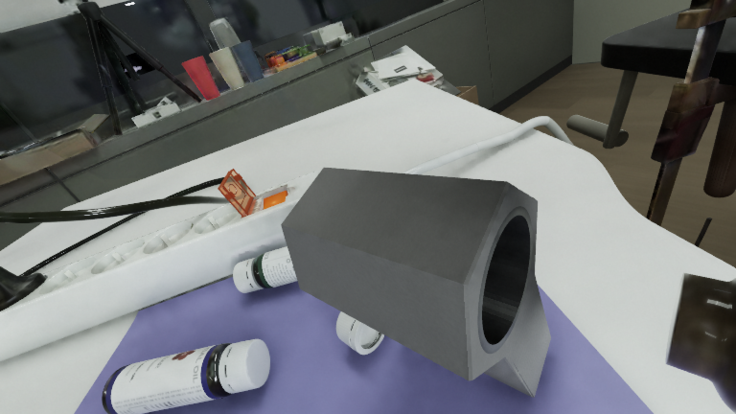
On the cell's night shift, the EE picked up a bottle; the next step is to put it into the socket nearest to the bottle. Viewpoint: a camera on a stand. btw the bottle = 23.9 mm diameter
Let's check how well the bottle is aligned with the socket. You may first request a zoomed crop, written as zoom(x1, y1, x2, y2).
zoom(336, 14, 736, 414)
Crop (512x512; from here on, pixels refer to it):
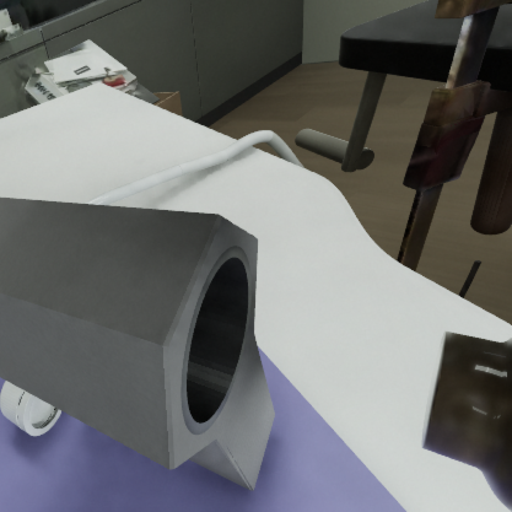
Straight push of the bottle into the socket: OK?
No. Move the bottle 3.5 mm towards the camera. Then slide it straight in.
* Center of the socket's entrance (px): (221, 339)
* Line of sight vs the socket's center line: 75°
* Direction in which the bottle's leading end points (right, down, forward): [-0.71, -0.15, 0.69]
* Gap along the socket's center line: 26.3 mm
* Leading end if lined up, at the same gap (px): (434, 399)
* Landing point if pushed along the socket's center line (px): (228, 333)
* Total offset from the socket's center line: 3.7 mm
